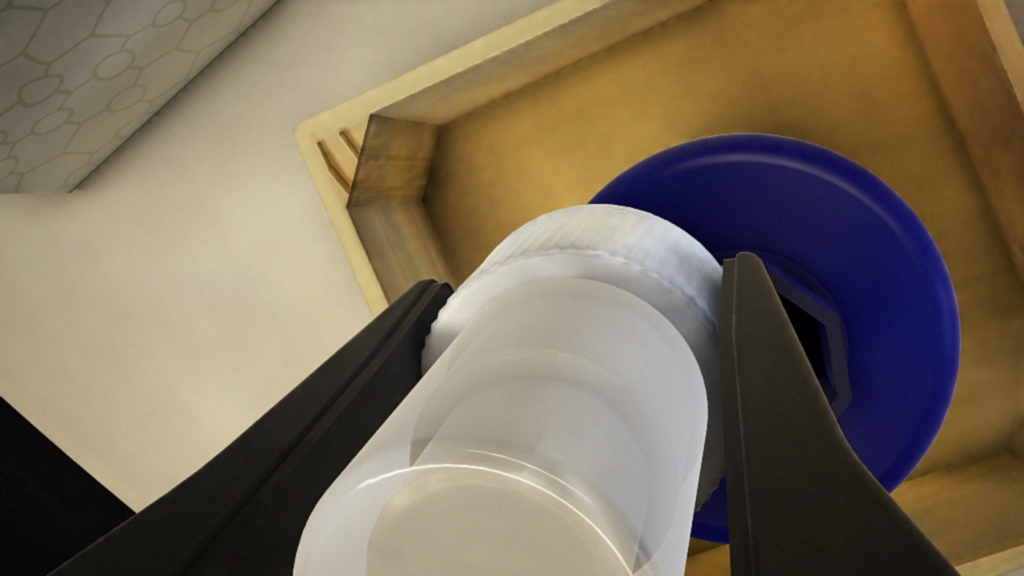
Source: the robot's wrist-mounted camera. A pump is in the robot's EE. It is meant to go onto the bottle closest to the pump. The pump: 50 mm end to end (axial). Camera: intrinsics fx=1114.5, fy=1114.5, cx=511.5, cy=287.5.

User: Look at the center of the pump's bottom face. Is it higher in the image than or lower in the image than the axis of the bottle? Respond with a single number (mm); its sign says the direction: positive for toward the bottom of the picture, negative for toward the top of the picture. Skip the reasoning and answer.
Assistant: -4.1
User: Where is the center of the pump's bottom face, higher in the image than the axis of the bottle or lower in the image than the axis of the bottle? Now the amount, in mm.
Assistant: 4.1 mm higher
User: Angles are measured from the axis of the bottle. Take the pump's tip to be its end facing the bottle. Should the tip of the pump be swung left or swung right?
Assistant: It should be swung left.
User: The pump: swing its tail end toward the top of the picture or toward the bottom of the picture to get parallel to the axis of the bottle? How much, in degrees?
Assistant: 9° up
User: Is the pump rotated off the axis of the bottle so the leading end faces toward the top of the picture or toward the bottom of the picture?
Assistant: up
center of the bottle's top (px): (743, 374)
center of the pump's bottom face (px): (601, 344)
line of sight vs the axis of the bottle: 10°
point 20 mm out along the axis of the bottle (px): (747, 415)
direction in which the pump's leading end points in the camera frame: [0.22, -0.26, 0.94]
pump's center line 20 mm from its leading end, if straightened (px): (574, 382)
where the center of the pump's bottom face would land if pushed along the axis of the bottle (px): (610, 331)
